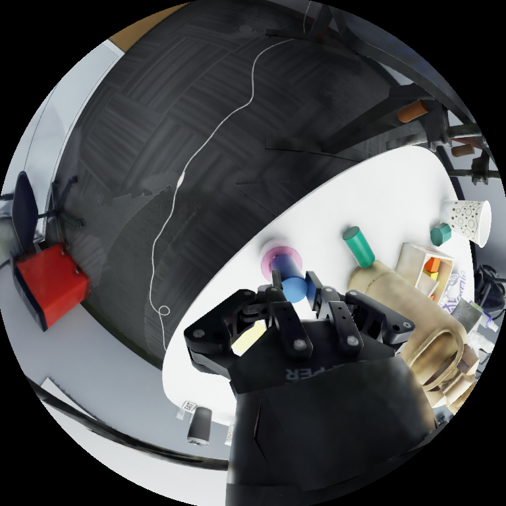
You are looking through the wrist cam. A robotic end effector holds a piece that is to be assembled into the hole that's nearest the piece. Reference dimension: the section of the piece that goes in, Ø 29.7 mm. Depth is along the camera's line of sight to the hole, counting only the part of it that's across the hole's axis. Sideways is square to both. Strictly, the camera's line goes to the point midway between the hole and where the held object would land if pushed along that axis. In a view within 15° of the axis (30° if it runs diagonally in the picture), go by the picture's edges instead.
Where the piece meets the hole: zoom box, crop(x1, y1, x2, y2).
crop(250, 210, 350, 310)
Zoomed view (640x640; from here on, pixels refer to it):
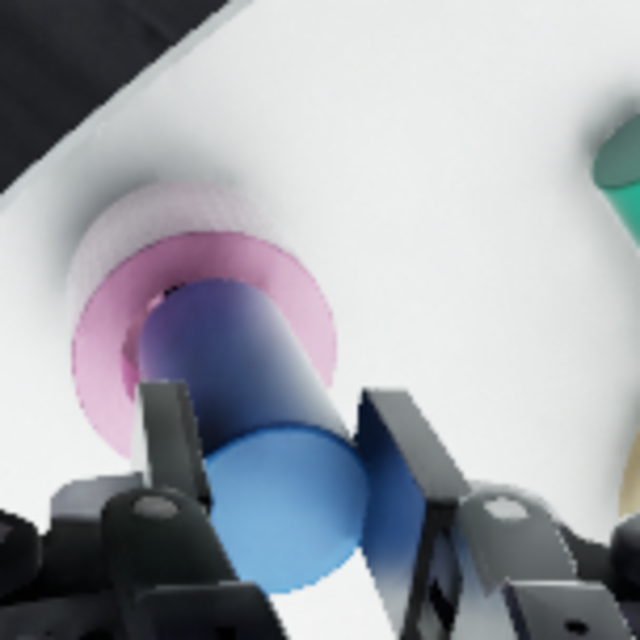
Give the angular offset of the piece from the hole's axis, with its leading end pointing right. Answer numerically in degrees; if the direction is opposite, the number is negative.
0
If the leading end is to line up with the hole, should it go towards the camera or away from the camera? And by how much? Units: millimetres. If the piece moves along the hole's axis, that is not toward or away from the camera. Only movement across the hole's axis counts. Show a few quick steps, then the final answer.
Leading end at [213, 348], hole at [206, 361]
Gap along the axis ≈ 3.1 mm
Pushed straight in, it lands at [211, 342]
Its miss has a component of 16.4 px towards the camera
Scale that way ≈ 4.74 px/mm
Offset = 16.4 / 4.74 = 3.5 mm
Answer: Away, 3.5 mm
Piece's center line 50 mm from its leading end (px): [261, 477]
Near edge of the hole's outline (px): [179, 284]
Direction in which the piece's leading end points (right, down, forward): [0.01, -0.33, 0.94]
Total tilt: 1 degree
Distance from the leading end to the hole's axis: 4.0 mm
